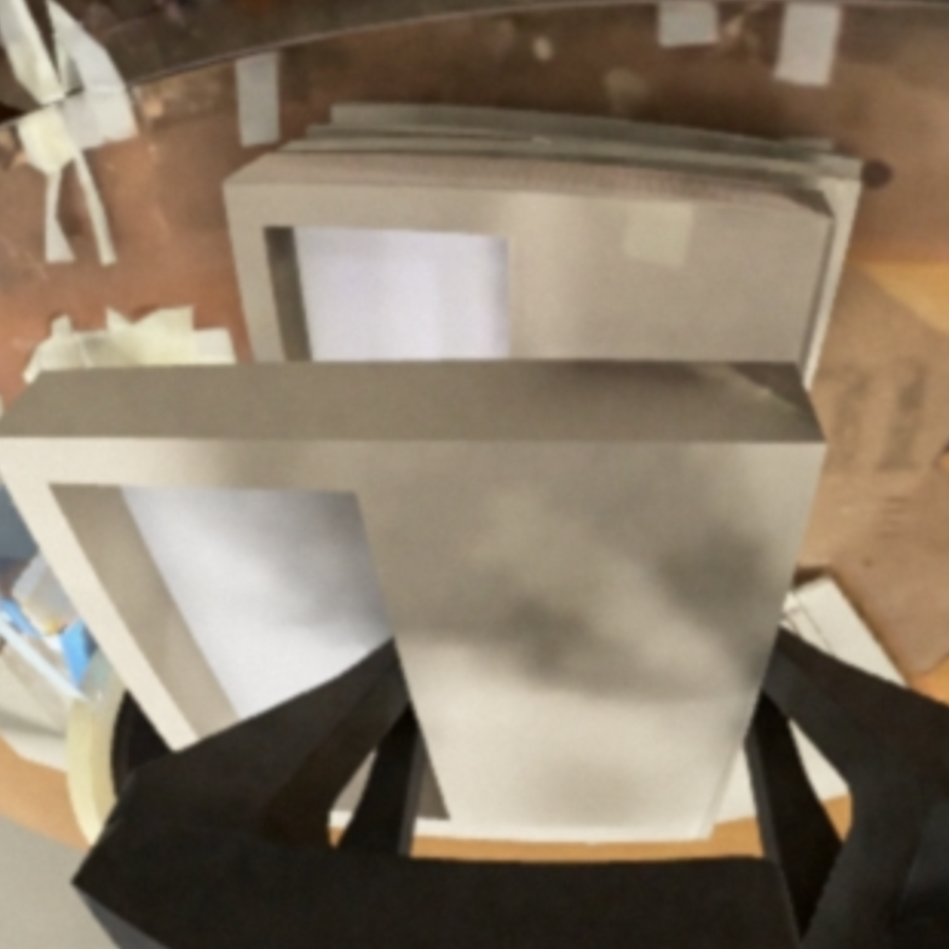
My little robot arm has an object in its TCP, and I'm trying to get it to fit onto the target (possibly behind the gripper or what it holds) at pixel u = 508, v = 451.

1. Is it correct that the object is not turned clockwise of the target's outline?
Yes
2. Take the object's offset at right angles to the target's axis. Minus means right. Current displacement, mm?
4.7 mm
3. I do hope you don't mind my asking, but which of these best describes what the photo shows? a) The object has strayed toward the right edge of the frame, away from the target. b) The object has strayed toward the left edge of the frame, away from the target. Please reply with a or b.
b
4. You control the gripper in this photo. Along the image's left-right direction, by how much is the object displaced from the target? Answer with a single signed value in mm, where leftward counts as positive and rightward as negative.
+4.7 mm
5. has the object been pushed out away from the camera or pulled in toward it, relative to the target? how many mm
pushed out away from the camera, 13.2 mm
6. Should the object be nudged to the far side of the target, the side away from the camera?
No
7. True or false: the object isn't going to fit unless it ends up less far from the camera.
True
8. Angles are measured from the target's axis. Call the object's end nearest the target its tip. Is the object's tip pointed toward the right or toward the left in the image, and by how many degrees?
Toward the left, 7°
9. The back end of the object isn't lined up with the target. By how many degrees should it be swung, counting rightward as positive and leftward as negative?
-7°
